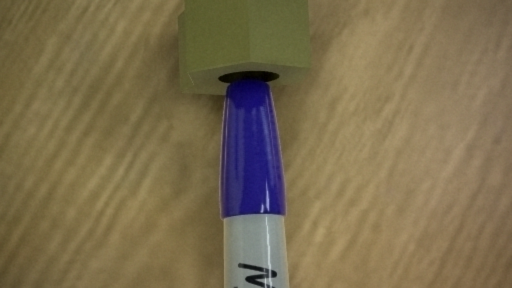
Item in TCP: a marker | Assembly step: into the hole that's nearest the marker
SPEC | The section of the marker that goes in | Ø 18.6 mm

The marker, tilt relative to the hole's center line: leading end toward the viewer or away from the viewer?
Away
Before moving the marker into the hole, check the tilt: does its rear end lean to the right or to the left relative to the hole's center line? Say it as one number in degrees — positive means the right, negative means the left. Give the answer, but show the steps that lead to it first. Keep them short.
Leading end at (248, 88)
50 mm back along its center line: (254, 236)
If it were straight, that would be at (255, 235)
The difference has a component of 0.6 px to the left
At about 3.08 px/mm, that's 0.6 / 3.08 = 0.2 mm
Its rear end leans asin(0.2 / 50) = 0° that way
Answer: 0
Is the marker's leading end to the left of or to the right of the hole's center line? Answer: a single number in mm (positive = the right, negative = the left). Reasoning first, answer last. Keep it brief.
Leading end at (248, 88), hole at (248, 77)
Gap along the axis ≈ 2.8 mm
Pushed straight in, it lands at (247, 80)
Its miss has a component of 1.1 px to the left
Scale that way ≈ 2.95 px/mm
Offset = 1.1 / 2.95 = 0.4 mm
Answer: -0.4
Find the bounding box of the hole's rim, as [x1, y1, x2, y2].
[217, 70, 279, 84]
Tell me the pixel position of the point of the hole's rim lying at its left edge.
(217, 79)
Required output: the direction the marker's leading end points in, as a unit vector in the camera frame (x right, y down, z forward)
[-0.04, -0.96, 0.28]
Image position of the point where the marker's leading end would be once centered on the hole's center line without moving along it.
(249, 86)
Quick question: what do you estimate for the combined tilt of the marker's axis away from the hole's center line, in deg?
12°
